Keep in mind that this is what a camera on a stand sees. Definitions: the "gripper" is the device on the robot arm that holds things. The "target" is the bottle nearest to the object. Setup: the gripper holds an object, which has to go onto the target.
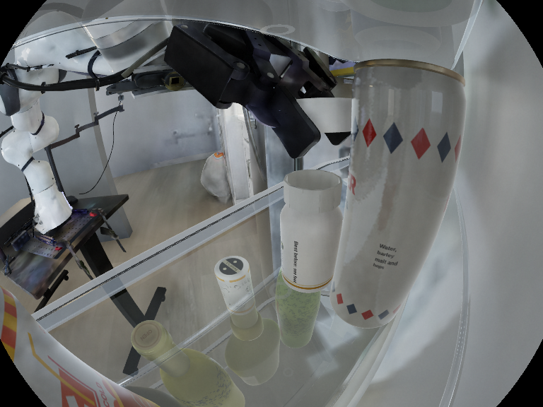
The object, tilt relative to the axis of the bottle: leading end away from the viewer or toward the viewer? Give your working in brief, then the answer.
If it were straight, the object would be seen about 83° from end-on
It's seen about 84° from end-on
Its top leans 84 - 83 = 1° away from the viewer, so its leading end points toward the viewer
So: toward

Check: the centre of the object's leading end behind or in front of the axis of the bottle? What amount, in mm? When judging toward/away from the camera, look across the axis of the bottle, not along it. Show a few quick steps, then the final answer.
Leading end at [322, 128], bottle at [313, 178]
Gap along the axis ≈ 31.2 mm
Pushed straight on, it lands at [321, 175]
Its miss has a component of 3.5 px away from the viewer
Scale that way ≈ 0.54 px/mm
Offset = 3.5 / 0.54 = 6.5 mm
So: 6.5 mm behind

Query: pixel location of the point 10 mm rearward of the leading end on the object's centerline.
[322, 112]

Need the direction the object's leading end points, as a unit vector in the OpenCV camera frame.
[0.09, 0.90, 0.43]

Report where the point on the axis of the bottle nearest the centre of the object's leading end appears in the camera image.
[313, 129]

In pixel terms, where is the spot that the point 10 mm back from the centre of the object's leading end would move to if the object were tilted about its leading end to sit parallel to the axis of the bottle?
[323, 112]
